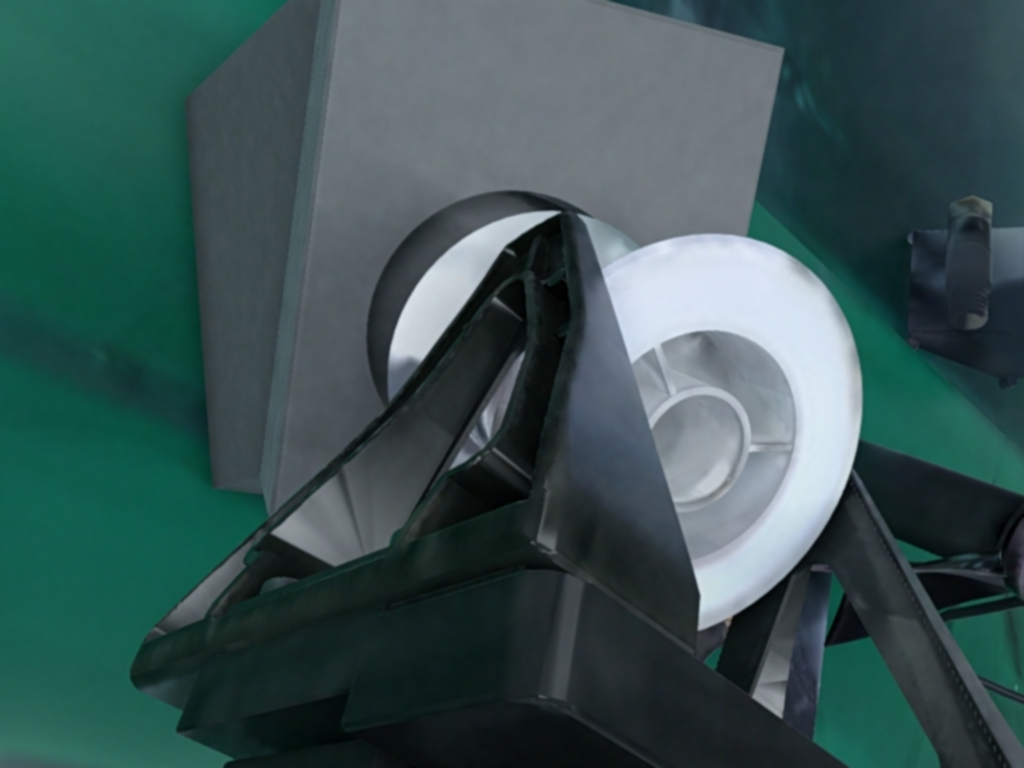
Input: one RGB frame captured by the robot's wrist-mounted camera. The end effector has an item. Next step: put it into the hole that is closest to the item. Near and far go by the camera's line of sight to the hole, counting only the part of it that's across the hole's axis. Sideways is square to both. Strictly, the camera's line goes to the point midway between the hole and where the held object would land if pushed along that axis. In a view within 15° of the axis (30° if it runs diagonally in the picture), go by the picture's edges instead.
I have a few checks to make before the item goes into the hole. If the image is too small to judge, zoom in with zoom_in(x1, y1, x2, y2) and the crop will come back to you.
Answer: zoom_in(190, 0, 780, 590)
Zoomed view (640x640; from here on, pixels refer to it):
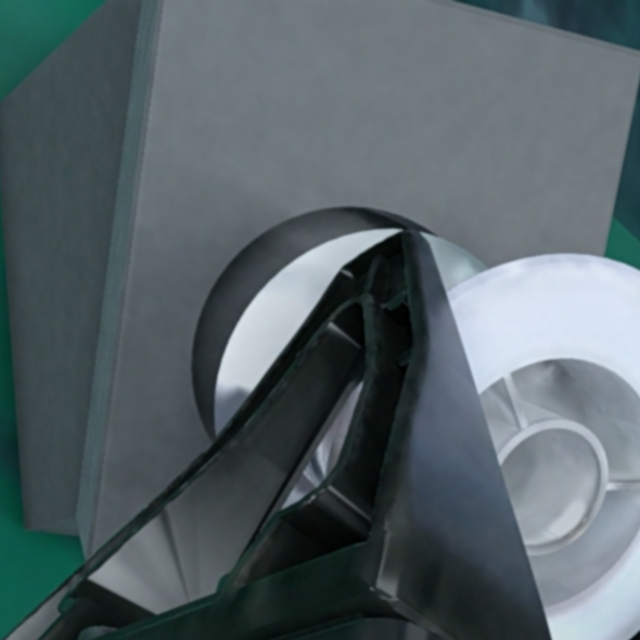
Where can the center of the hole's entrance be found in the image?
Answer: (350, 364)
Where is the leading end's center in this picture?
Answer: (380, 399)
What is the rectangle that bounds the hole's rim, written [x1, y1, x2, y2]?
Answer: [191, 207, 493, 513]
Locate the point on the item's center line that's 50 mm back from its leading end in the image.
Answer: (522, 482)
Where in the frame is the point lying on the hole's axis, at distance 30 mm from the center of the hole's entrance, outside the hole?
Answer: (400, 388)
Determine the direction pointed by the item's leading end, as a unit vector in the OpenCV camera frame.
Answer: [-0.40, -0.26, 0.88]
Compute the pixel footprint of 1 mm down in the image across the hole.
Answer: 4.7
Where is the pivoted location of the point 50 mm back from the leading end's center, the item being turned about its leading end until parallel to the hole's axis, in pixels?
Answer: (496, 461)
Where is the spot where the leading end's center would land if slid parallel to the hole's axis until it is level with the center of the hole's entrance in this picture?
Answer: (343, 379)
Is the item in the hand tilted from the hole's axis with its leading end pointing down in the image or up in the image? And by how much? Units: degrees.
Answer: Up, 1.2°
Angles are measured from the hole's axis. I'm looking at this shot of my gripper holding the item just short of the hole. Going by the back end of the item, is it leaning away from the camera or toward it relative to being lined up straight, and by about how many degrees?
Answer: Away from the camera, 6.7°
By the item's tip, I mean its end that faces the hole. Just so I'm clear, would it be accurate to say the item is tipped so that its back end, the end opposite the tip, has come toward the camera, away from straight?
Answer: No
